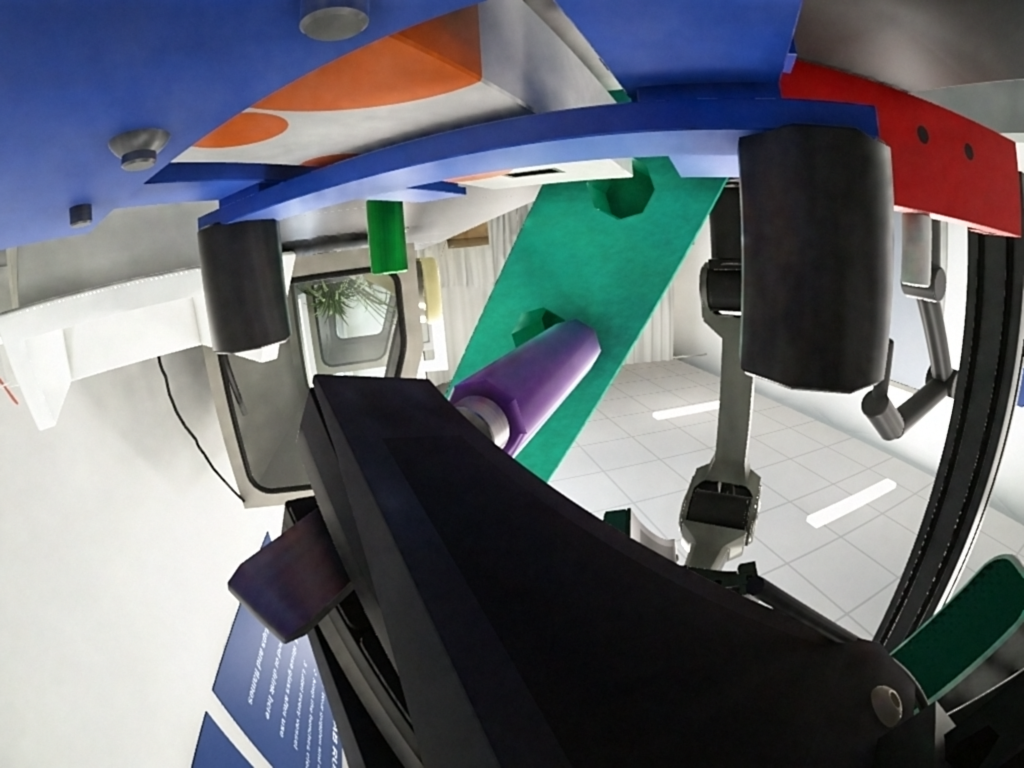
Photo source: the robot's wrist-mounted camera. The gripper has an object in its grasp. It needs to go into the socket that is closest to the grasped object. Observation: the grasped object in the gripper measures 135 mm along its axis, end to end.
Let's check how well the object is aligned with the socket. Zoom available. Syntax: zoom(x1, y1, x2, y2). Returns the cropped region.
zoom(470, 190, 720, 440)
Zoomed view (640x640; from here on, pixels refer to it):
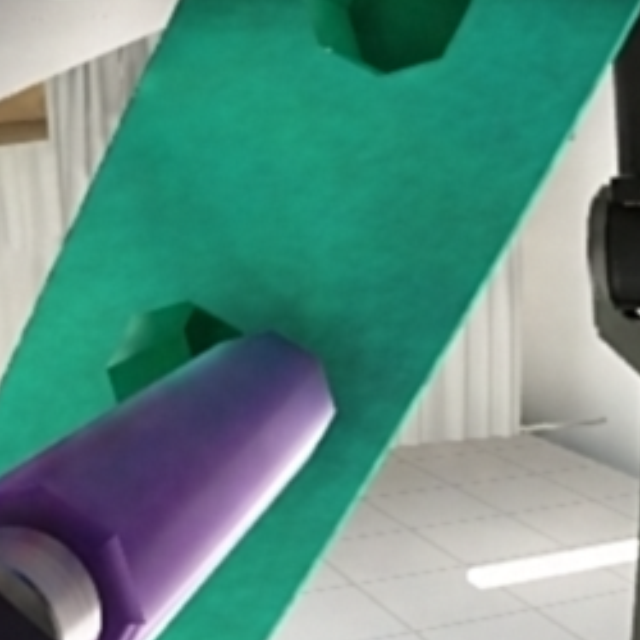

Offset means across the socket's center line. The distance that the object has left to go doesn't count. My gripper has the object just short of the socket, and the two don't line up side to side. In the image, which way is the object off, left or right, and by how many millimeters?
Right, 13.3 mm

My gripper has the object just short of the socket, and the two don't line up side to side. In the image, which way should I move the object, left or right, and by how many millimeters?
Left, 13.3 mm
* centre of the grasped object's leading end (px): [267, 397]
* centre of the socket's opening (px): [181, 380]
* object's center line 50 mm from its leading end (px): [139, 506]

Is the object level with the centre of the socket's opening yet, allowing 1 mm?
no
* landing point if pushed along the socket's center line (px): [272, 393]
